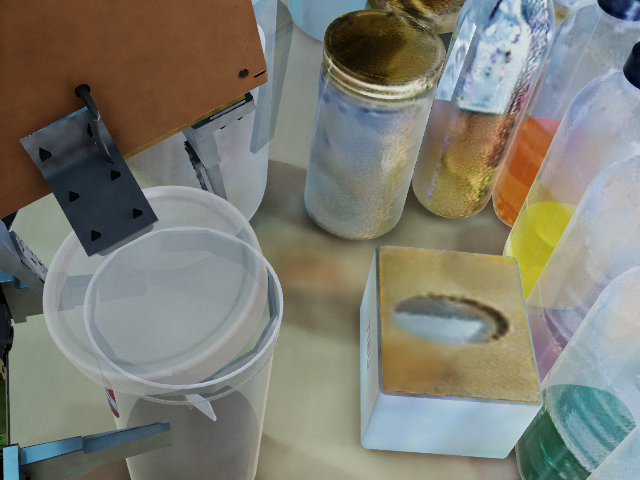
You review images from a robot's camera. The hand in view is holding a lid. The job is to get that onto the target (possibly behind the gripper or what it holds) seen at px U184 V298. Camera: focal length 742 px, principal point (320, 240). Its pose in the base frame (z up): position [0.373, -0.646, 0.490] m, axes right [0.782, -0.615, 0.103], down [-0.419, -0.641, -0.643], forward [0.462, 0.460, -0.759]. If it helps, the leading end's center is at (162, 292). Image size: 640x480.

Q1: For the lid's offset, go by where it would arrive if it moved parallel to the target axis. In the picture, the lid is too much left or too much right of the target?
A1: Too much left
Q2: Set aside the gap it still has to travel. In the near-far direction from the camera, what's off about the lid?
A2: It's too near the camera.
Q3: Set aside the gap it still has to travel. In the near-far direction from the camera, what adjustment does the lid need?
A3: Move it farther from the camera.
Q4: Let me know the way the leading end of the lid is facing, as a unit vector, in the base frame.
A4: [0.25, -0.03, -0.97]
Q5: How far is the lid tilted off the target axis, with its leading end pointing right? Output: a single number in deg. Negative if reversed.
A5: 13.4
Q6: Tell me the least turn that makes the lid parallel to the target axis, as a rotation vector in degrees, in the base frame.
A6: [2, 14, 0]
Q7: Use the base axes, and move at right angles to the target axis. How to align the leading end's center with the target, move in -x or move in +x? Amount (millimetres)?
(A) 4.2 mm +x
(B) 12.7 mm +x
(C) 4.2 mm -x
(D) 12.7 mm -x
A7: B
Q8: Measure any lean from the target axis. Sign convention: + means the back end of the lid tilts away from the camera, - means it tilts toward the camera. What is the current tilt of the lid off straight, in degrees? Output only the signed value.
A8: -5.4
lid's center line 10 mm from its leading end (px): (155, 282)
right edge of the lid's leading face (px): (266, 270)
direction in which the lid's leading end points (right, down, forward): [0.11, 0.54, 0.84]
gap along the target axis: 17.6 mm
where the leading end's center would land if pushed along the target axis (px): (164, 314)
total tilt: 14.5 degrees
